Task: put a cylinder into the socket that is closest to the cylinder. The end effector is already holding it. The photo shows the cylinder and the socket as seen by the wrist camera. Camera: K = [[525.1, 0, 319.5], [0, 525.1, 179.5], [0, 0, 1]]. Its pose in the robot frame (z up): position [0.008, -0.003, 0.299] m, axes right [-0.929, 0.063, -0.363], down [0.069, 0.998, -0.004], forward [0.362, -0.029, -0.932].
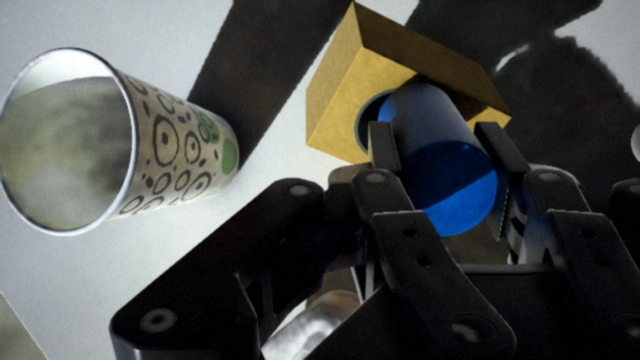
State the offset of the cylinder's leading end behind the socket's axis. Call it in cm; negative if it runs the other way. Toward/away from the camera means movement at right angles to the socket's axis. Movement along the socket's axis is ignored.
-0.3
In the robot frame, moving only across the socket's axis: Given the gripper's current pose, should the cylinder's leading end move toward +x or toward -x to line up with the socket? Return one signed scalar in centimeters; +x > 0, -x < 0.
0.7
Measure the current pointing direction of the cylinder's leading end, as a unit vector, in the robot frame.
[0.28, -0.45, -0.85]
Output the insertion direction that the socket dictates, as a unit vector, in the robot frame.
[0.27, -0.62, -0.74]
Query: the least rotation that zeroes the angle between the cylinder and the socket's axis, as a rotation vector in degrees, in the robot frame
[-11, -1, -3]
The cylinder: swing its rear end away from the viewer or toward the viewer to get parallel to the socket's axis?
away
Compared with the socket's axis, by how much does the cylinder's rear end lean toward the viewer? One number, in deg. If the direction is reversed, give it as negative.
11
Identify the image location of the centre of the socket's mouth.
[397, 127]
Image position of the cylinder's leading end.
[416, 121]
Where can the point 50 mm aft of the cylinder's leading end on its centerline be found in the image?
[441, 176]
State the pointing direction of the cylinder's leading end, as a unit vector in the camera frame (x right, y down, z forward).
[0.02, -0.43, 0.90]
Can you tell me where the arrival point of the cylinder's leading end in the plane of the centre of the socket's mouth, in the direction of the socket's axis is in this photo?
[414, 115]
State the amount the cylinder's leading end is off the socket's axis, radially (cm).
0.8 cm
